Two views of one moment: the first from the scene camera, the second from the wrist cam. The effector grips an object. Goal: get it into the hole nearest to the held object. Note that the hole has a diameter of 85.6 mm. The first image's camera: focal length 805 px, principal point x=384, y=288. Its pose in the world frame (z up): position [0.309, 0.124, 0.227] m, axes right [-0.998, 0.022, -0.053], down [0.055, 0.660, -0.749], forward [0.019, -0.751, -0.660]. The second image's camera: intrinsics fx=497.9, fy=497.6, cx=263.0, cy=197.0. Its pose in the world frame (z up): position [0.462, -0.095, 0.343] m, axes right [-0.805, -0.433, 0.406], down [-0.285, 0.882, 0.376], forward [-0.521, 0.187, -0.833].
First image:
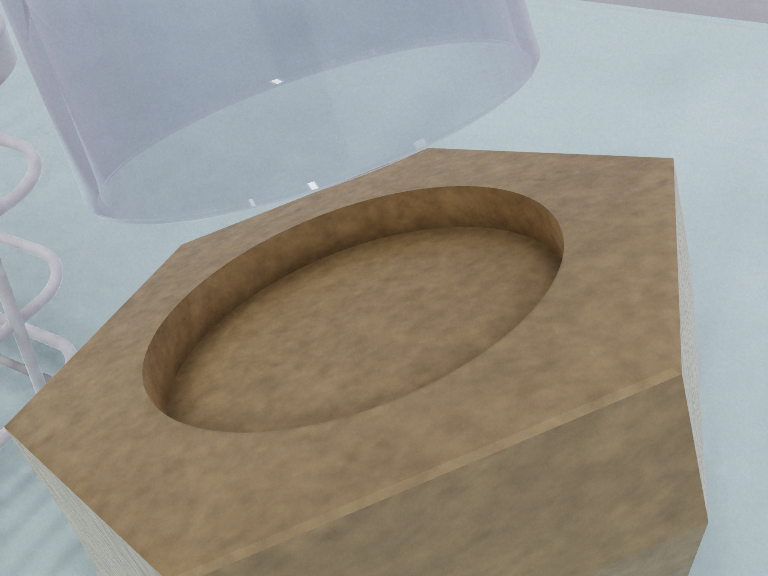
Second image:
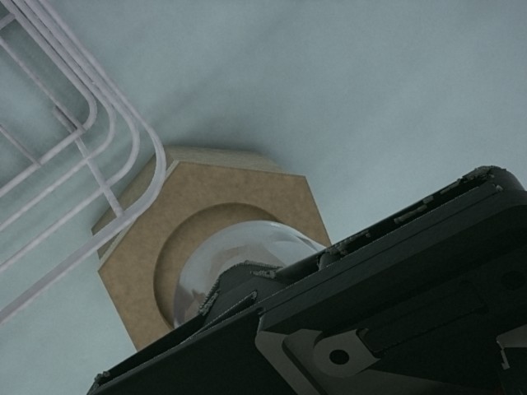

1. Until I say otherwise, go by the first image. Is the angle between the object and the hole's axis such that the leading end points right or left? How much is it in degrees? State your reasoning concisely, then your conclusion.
Leading end at x=311, y=121
10 mm back along its center line: x=292, y=66
If it were straight, that would be at x=291, y=66
The difference has a component of 1.4 px right
At about 5.86 px/mm, that's 1.4 / 5.86 = 0.2 mm
Its back end leans asin(0.2 / 10) = 1° that way, so its leading end points left
Answer: left, 1 degree

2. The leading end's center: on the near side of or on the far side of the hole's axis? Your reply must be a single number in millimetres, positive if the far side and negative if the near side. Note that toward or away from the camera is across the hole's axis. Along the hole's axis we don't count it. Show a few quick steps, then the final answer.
The first image: leading end at x=311, y=121, hole at x=346, y=286
The second image: leading end at x=255, y=302, hole at x=231, y=279
Let g be the gap along the axis, d the offset away from the first image's camera, and s the offset to the right in the first image
s ≈ 4.9 mm
In the first image it looks 29.2 mm out along the axis: 0.9 g + 0.43 d - 0.01 s = 29.2
In the second image it looks 16.1 mm out along the axis: 0.32 g - 0.62 d + 0.71 s = 16.1
Solving: g = 33.9 mm, d = -2.9 mm
Answer: -2.9

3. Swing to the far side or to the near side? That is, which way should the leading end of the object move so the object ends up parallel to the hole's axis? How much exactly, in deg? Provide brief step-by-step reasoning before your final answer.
Leading end at x=311, y=121
10 mm back along its center line: x=292, y=66
If it were straight, that would be at x=291, y=66
The difference has a component of 0.2 px to the far side
At about 1.08 px/mm, that's 0.2 / 1.08 = 0.2 mm
Its back end leans asin(0.2 / 10) = 1° that way, so its leading end points to the near side
Answer: far side, 1 degree
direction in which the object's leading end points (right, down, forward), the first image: [0.29, 0.85, 0.43]
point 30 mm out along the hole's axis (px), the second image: x=244, y=293
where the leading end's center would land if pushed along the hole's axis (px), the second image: x=239, y=284
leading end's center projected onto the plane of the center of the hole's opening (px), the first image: x=372, y=282

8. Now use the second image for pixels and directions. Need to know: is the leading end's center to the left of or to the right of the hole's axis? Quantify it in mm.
right, 4.4 mm
